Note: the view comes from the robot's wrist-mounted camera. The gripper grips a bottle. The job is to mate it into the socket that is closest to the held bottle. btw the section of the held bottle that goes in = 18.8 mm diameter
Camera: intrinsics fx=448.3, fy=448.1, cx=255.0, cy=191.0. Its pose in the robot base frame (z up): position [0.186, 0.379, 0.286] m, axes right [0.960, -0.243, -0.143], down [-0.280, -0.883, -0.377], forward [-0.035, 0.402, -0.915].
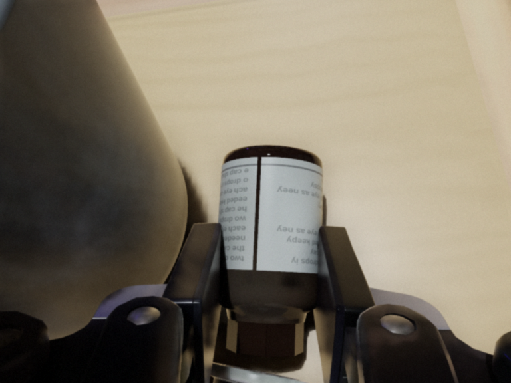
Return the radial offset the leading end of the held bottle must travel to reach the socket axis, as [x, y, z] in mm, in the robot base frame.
[0.3, -0.1, 4.0]
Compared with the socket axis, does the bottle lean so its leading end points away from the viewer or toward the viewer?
Away
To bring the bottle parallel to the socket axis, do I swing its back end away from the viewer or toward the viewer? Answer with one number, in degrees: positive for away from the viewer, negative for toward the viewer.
+10
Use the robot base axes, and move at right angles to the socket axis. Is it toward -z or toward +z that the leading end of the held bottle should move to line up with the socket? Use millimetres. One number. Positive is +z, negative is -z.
+4.0
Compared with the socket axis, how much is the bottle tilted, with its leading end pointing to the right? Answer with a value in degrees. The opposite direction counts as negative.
+8
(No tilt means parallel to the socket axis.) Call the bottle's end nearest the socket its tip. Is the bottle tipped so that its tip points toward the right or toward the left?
Its tip points toward the right.
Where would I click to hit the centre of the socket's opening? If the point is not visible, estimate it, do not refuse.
[260, 372]
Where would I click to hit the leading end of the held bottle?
[264, 350]
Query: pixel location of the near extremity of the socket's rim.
[260, 372]
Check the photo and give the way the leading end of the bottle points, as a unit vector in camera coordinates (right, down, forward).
[-0.05, 0.98, -0.19]
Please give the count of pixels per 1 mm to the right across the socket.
4.5
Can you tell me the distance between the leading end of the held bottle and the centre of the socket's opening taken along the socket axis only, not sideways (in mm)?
4.9 mm
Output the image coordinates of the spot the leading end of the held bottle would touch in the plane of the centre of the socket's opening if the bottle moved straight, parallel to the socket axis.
[260, 372]
